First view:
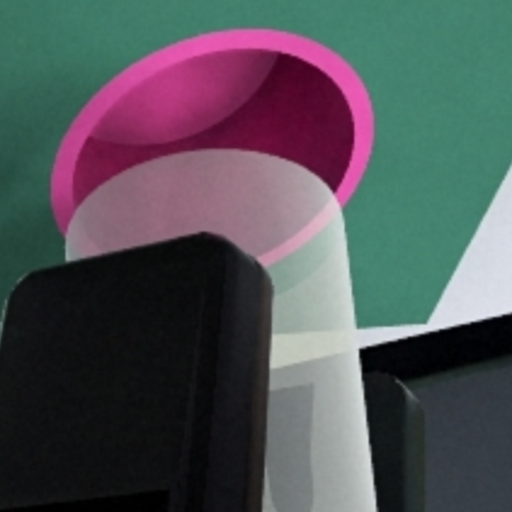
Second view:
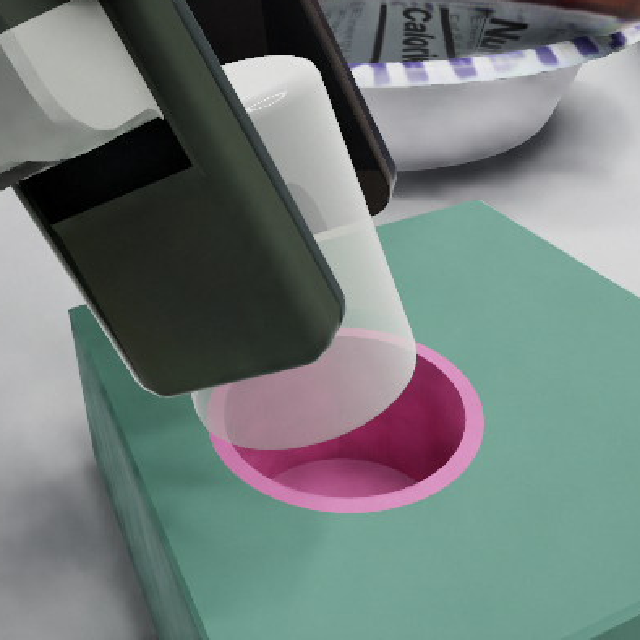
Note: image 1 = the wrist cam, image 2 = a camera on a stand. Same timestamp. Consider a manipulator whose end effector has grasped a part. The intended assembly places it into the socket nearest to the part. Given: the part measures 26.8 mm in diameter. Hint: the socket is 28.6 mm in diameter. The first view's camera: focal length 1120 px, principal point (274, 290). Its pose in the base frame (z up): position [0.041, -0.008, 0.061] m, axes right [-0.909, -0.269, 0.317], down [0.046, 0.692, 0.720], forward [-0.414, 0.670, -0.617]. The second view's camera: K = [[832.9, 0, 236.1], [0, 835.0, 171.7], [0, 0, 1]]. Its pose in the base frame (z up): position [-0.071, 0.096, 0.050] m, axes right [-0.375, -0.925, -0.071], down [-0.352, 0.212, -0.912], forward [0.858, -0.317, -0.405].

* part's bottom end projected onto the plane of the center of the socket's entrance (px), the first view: (190, 202)
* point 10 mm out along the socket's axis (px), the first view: (248, 242)
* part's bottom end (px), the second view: (303, 371)
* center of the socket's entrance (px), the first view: (217, 171)
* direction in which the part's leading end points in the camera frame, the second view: [0.29, 0.90, 0.33]
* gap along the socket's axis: 5.3 mm
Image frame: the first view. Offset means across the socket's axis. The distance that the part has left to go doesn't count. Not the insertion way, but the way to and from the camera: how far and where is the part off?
2.5 mm too far from the camera
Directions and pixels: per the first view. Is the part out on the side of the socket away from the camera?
Yes
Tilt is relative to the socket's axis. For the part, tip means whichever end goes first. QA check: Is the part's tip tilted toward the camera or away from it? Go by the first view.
The tip is tilted 5° toward the camera.
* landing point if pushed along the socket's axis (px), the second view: (305, 407)
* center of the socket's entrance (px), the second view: (342, 406)
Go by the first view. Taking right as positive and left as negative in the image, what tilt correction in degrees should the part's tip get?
-12°
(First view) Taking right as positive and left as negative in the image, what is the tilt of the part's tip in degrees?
12°
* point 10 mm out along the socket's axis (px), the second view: (340, 337)
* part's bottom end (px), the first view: (205, 239)
